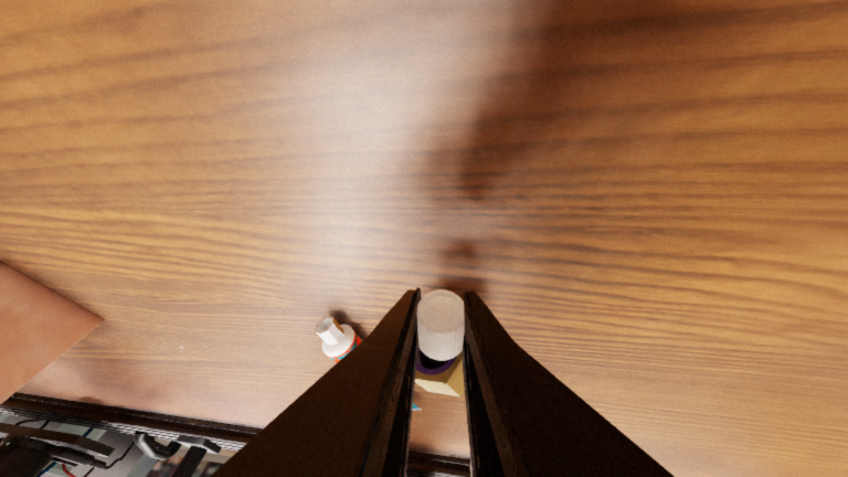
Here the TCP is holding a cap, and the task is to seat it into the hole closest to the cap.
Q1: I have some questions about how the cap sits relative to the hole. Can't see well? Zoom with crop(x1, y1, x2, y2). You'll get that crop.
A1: crop(390, 290, 540, 440)
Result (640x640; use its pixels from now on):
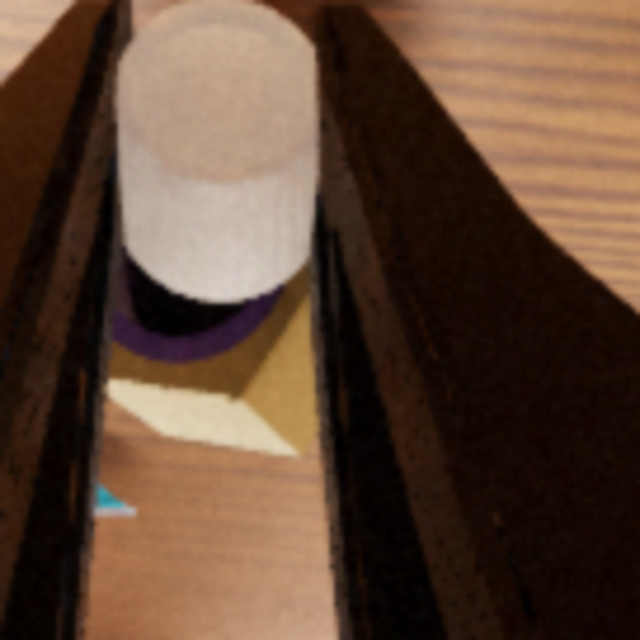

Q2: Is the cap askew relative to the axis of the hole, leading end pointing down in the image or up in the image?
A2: down

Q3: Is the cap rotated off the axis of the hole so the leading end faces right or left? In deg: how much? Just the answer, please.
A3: 16° left

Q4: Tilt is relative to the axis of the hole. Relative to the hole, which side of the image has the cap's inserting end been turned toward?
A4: Left

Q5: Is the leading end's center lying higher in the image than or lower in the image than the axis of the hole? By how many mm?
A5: 4 mm lower

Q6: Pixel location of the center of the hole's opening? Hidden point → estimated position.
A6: (182, 236)

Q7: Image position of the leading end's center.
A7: (217, 193)

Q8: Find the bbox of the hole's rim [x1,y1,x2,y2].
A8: [96, 146, 272, 336]

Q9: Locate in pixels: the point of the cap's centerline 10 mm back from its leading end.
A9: (219, 133)

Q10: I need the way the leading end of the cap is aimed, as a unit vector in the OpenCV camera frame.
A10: [0.03, 0.72, 0.69]

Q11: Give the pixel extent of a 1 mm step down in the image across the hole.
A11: 10.2

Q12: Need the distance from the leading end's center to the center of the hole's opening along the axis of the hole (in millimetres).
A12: 20

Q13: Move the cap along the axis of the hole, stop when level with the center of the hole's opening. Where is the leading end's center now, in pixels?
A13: (270, 267)

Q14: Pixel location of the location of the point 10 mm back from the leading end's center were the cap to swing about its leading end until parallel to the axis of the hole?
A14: (185, 147)
